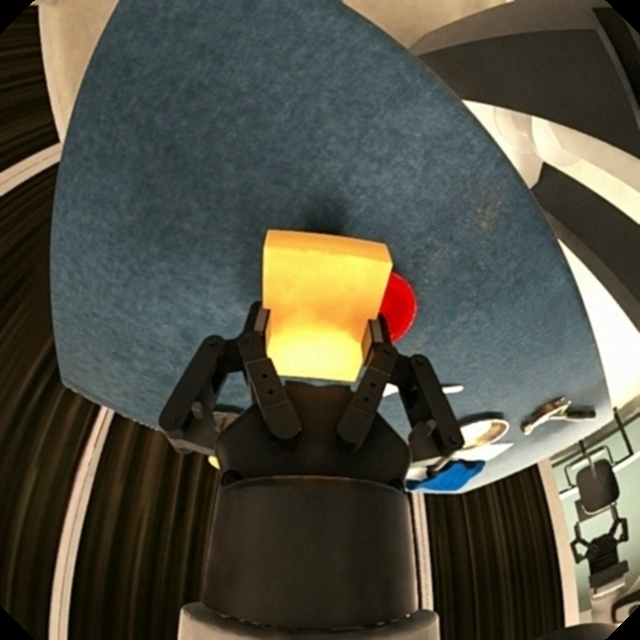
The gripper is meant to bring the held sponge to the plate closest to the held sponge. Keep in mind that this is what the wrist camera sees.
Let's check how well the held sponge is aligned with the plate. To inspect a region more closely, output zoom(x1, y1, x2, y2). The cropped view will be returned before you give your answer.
zoom(160, 80, 510, 430)
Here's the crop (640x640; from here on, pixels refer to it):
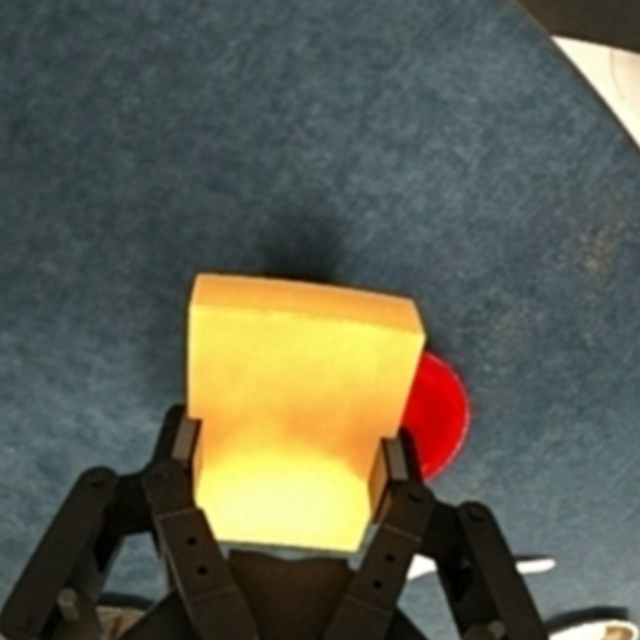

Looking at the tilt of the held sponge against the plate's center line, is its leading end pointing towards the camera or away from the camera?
away

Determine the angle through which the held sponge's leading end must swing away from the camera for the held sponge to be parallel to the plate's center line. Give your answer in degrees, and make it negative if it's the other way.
-4

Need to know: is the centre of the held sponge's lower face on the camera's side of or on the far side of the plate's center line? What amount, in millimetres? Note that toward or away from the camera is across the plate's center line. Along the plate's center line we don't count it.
camera's side, 33 mm

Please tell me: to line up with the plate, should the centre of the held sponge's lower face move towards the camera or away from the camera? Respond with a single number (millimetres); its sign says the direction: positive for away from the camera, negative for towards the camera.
33
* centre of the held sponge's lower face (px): (290, 409)
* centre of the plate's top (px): (359, 430)
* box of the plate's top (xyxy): [248, 338, 468, 501]
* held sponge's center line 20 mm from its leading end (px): (289, 445)
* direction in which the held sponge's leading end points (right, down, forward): [0.02, -0.65, 0.76]
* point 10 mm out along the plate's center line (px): (361, 446)
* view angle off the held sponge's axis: 38°
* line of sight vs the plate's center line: 44°
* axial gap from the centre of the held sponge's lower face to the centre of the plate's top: 22 mm
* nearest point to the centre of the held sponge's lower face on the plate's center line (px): (363, 466)
